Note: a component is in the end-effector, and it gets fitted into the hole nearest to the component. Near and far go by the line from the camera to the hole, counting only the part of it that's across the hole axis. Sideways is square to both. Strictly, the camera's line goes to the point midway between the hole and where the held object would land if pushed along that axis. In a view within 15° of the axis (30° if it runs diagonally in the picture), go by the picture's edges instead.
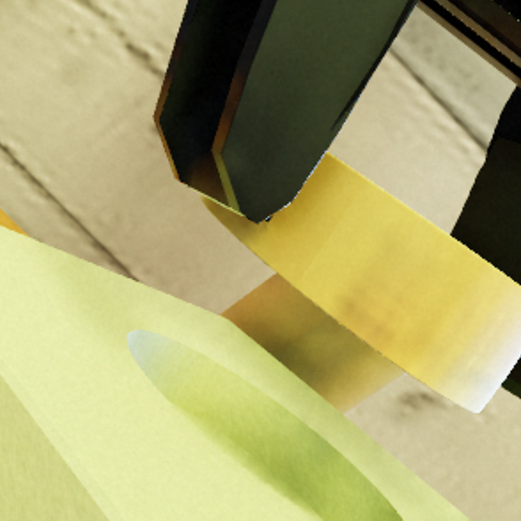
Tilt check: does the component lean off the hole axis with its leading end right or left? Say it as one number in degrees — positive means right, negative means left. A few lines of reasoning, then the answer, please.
Leading end at [328, 293]
10 mm back along its center line: [371, 231]
If it were straight, that would be at [364, 226]
The difference has a component of 8.4 px right
At about 8.4 px/mm, that's 8.4 / 8.4 = 1.0 mm
Its rear end leans asin(1.0 / 10) = 6° that way, so its leading end points left
Final answer: -6
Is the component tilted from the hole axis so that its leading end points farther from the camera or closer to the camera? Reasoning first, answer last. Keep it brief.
If it were straight, the component would be seen about 86° from end-on
It's seen about 85° from end-on
Its rear end leans 86 - 85 = 1° closer to the camera, so its leading end points farther from the camera
Final answer: Farther
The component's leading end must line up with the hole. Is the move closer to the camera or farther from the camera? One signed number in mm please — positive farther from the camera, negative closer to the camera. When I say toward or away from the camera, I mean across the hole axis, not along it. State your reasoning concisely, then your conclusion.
Leading end at [328, 293], hole at [261, 427]
Gap along the axis ≈ 20.4 mm
Pushed straight in, it lands at [254, 433]
Its miss has a component of 9.2 px closer to the camera
Scale that way ≈ 1.76 px/mm
Offset = 9.2 / 1.76 = 5.2 mm
Final answer: 5.2
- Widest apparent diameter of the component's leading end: 354 px
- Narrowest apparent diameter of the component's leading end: 30 px
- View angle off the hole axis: 77°
